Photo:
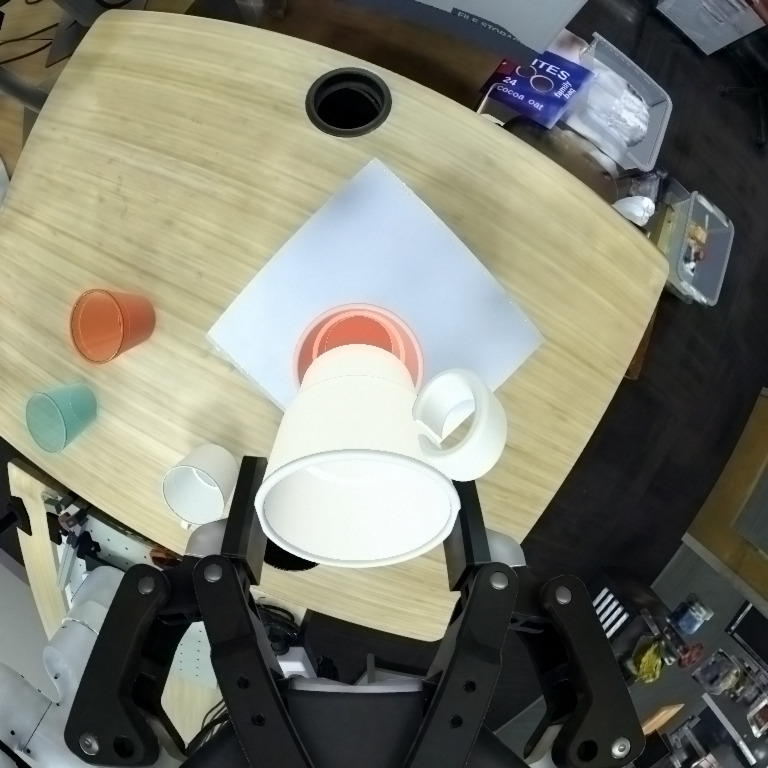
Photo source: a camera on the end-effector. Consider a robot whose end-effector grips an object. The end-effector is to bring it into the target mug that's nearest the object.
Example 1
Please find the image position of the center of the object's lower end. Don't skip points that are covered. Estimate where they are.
(357, 389)
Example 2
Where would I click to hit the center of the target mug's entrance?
(358, 370)
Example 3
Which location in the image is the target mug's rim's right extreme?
(419, 369)
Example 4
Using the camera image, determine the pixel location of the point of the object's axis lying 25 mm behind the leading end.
(357, 430)
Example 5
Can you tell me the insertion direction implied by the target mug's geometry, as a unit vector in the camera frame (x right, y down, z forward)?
[-0.06, -0.24, 0.97]
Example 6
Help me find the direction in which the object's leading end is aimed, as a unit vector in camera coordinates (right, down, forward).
[-0.05, -0.60, 0.80]
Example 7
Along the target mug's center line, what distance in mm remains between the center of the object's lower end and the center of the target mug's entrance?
Can't tell exactly from nearly end-on: roughly 11 to 30 mm. A side view would settle it.
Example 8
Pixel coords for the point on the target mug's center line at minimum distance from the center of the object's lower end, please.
(357, 378)
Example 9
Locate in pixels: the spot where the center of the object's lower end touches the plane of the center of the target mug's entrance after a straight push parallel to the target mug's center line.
(357, 379)
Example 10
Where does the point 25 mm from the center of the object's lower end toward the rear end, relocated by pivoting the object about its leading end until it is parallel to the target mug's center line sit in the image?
(356, 407)
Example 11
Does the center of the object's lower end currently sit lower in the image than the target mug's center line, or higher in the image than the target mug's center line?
lower
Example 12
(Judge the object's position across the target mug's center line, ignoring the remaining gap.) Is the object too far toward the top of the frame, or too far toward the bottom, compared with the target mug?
Too far toward the bottom
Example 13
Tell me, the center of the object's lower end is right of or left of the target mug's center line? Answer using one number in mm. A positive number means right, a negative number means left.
0
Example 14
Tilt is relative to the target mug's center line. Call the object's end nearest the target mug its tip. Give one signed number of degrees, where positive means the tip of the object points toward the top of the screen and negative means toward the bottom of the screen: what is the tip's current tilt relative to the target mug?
23
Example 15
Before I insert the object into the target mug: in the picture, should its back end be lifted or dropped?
Lifted
